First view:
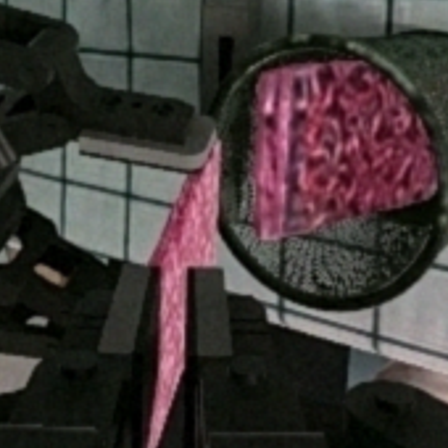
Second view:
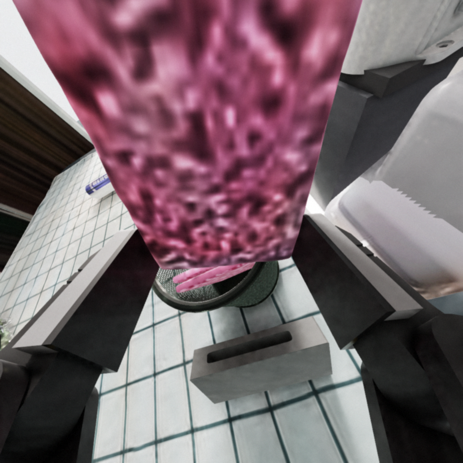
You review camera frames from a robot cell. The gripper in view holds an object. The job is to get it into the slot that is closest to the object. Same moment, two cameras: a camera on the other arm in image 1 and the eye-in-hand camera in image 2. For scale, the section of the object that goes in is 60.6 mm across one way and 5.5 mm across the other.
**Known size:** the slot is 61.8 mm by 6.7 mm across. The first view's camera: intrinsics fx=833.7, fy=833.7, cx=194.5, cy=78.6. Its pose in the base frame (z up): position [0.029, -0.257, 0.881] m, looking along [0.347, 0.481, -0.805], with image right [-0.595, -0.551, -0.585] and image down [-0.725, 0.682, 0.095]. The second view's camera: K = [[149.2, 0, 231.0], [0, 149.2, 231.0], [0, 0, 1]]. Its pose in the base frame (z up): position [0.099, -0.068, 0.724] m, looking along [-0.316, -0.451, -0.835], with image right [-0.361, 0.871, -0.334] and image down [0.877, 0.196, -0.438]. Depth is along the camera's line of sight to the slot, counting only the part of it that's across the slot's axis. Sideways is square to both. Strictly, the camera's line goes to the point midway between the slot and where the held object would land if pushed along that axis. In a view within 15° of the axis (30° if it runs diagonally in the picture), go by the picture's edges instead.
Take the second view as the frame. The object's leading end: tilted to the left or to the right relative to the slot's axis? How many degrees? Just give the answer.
left, 10 degrees

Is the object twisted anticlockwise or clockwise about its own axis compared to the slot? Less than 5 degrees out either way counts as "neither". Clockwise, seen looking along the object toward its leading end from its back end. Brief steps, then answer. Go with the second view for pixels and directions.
Across its leading end, its midline runs from (165, 268) to (288, 257)
Matched to the slot, that would run from (164, 271) to (287, 255)
So it's rolled about 3° clockwise
Final answer: neither

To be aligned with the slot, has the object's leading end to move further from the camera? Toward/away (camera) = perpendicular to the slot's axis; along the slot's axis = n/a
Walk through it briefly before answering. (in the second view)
The second view: leading end at (227, 262), slot at (248, 347)
The first view: leading end at (211, 207), slot at (223, 108)
Let g be the gap along the axis, d the offset away from the second view's camera, and s the offset to the right in the second view
s ≈ 10.4 mm
In the second view it looks 30.1 mm out along the axis: 0.49 g + 0.87 d - 0.07 s = 30.1
In the first view it looks -2.7 mm across the axis (right is positive): 0.95 d + 0.32 s = -2.7
Solving: g = 74.2 mm, d = -6.3 mm
Final answer: yes

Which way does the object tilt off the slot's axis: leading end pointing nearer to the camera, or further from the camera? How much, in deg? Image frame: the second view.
further, 16 degrees
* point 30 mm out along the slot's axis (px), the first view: (223, 131)
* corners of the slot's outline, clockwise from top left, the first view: (217, 35), (234, 35), (229, 178), (214, 178)
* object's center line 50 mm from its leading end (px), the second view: (211, 134)
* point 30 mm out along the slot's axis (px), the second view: (234, 321)
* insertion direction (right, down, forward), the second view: [0.33, 0.85, 0.42]
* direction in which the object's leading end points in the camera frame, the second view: [0.07, 0.80, 0.60]
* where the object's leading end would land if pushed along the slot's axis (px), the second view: (265, 347)
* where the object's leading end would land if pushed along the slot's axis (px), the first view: (216, 135)
